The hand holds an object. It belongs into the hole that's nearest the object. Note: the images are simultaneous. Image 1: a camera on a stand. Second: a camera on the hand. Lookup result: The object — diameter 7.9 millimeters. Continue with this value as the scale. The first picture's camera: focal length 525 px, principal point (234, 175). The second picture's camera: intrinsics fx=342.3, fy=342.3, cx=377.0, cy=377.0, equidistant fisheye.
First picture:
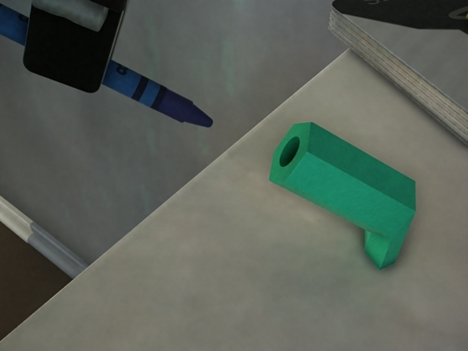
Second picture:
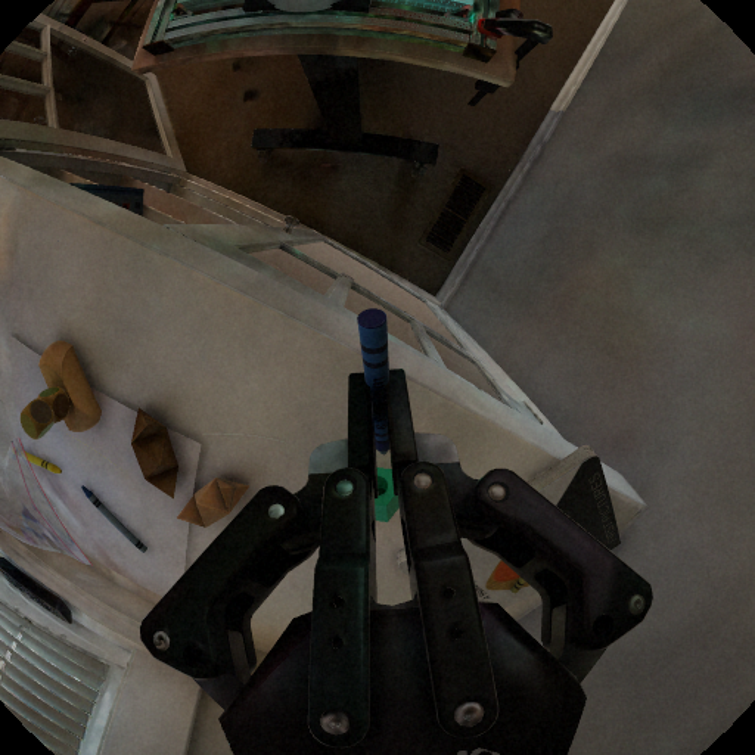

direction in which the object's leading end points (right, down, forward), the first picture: [0.86, 0.40, 0.32]
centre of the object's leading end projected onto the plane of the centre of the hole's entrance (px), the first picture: (274, 157)
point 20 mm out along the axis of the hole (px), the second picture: (375, 473)
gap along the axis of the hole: 24.5 mm

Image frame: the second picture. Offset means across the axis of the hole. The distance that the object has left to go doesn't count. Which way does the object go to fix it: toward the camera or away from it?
Toward the camera, 8.4 mm.

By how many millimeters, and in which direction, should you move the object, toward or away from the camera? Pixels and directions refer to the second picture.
8.4 mm toward the camera
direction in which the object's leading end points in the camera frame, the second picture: [0.05, 0.60, 0.80]
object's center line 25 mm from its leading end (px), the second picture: (381, 427)
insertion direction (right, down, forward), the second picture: [0.04, 0.58, 0.82]
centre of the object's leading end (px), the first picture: (212, 124)
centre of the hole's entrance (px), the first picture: (289, 151)
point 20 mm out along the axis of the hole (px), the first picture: (237, 123)

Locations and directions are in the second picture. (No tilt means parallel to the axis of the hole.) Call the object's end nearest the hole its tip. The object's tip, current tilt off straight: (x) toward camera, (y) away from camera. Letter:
x

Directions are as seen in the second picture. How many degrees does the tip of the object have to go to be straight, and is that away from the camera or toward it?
2°, away from the camera
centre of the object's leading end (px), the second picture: (383, 452)
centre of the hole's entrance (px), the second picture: (377, 485)
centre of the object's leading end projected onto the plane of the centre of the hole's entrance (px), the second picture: (384, 470)
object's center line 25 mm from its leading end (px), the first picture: (141, 89)

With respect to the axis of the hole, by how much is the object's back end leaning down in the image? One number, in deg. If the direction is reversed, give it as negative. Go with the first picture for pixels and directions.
1
